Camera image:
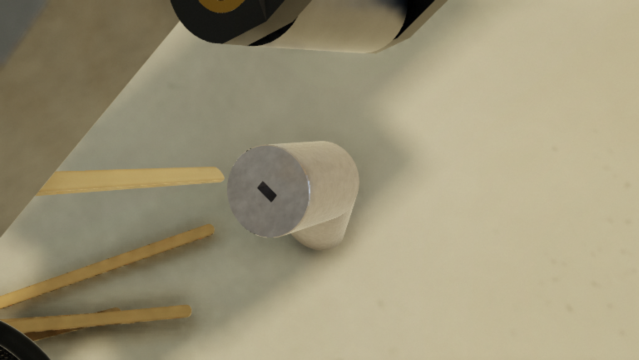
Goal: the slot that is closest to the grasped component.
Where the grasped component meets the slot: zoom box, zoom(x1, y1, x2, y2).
zoom(130, 50, 310, 230)
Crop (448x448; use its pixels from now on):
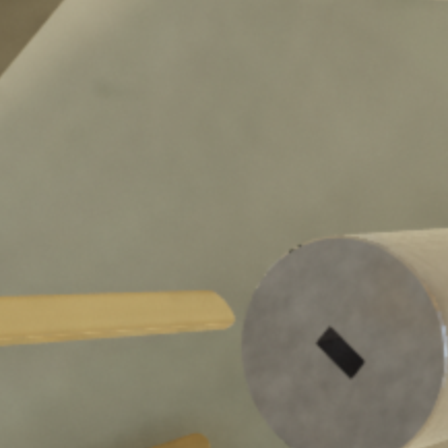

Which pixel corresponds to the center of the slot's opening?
(340, 352)

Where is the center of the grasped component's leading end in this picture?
(225, 309)

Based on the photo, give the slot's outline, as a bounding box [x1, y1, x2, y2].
[315, 325, 365, 379]

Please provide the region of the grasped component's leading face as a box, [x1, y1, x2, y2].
[210, 290, 240, 328]

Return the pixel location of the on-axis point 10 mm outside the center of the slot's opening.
(302, 360)

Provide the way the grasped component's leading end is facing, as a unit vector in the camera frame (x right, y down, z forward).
[0.33, -0.03, 0.94]

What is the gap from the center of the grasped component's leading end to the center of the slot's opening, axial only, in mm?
23.1 mm

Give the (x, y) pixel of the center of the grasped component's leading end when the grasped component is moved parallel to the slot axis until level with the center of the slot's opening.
(321, 296)

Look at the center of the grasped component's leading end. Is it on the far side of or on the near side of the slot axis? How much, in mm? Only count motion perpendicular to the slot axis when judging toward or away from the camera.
far side, 1.4 mm

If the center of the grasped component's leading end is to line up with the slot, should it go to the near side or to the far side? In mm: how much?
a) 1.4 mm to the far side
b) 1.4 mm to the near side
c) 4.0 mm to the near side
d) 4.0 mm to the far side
b

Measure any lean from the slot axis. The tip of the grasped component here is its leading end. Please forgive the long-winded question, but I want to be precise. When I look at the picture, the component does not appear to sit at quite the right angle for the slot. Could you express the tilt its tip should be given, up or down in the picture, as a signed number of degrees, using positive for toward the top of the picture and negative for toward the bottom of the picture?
+2°

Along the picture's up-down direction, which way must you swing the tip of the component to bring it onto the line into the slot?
Upward

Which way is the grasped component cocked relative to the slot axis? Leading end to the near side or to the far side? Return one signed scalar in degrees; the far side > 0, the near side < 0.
4

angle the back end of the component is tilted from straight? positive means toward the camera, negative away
+4°

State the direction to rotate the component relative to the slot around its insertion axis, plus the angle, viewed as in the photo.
counterclockwise, 8°
